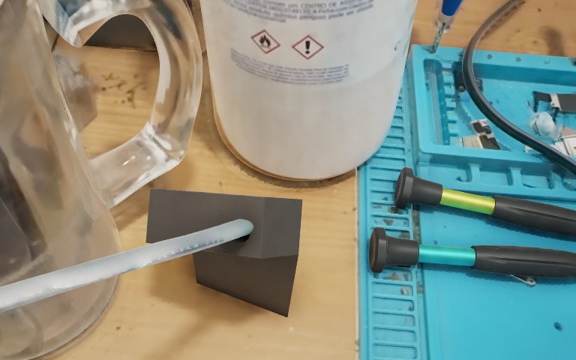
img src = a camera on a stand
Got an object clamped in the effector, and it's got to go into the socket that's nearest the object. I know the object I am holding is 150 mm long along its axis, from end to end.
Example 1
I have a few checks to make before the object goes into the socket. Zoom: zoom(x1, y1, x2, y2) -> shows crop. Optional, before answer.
zoom(150, 160, 300, 310)
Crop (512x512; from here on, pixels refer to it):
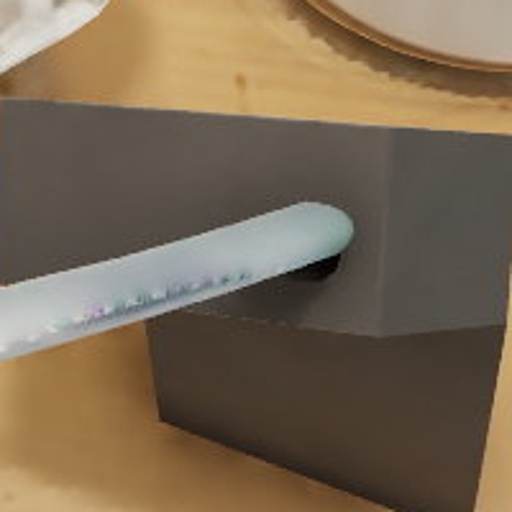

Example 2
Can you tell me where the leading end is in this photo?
[330, 224]

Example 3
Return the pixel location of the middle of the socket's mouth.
[301, 247]

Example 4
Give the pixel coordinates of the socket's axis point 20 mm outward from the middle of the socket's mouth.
[155, 252]

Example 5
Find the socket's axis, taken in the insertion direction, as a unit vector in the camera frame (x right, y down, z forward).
[0.49, 0.06, 0.87]

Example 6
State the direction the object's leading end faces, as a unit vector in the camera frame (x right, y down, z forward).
[0.42, -0.09, 0.91]

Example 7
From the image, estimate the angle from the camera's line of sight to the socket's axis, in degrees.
34

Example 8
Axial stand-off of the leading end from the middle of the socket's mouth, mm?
2 mm

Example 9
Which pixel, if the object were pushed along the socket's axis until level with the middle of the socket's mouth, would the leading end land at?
[340, 224]

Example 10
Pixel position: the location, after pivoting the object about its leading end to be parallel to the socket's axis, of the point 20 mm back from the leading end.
[185, 226]

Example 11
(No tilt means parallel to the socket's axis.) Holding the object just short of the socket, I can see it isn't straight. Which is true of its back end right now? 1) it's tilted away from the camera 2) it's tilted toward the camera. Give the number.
2

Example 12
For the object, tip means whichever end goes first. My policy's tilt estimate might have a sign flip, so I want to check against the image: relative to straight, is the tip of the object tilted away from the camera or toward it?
The tip is tilted away from the camera.

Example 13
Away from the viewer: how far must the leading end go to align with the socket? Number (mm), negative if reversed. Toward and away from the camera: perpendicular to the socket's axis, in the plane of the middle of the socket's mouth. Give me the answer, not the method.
4

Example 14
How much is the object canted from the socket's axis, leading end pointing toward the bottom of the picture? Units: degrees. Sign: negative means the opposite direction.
-9

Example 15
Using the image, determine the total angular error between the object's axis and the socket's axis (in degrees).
9
